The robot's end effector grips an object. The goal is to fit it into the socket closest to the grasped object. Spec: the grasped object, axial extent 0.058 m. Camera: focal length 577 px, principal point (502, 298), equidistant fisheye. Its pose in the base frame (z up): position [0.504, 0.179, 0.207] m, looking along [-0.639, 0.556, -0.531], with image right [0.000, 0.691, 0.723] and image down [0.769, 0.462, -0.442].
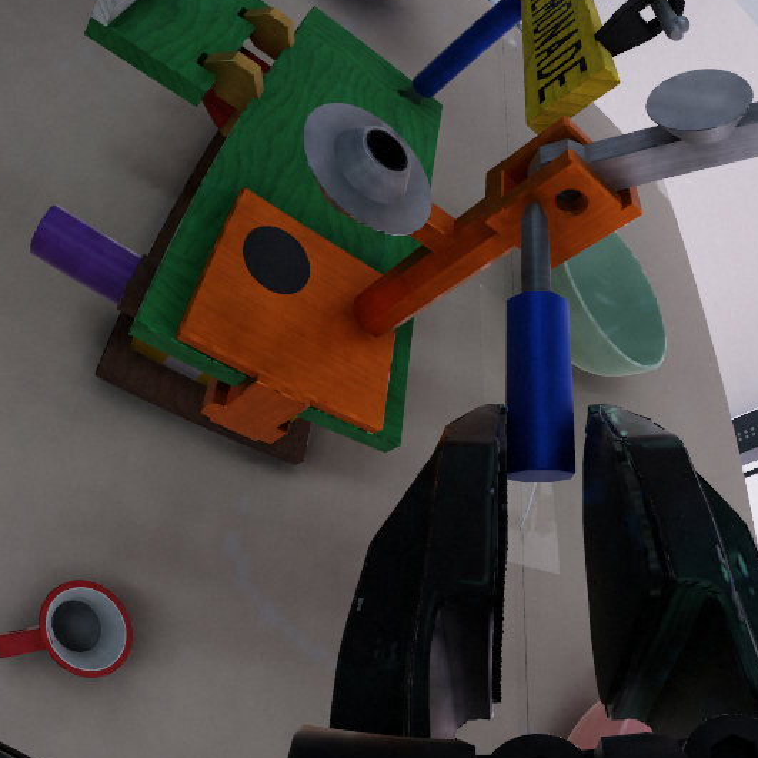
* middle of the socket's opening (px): (569, 202)
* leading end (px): (533, 207)
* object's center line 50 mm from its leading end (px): (539, 431)
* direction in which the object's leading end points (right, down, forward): [0.01, -0.88, 0.48]

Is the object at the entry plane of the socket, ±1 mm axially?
yes
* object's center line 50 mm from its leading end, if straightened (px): (540, 412)
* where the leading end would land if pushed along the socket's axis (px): (533, 204)
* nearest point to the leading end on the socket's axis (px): (570, 205)

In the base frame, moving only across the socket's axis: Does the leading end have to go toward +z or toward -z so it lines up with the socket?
+z

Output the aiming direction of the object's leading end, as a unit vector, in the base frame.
[-0.98, -0.13, 0.14]

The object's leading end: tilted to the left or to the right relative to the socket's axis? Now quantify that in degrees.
right, 1 degree

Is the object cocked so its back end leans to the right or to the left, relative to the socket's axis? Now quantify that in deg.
left, 1 degree

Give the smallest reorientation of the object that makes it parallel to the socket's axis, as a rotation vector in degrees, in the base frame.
[0, -7, -8]

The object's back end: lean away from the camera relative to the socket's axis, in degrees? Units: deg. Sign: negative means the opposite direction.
10

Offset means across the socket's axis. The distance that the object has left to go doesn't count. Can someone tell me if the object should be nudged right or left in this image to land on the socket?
It should be nudged right.

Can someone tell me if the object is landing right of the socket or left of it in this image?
It's landing left of it.
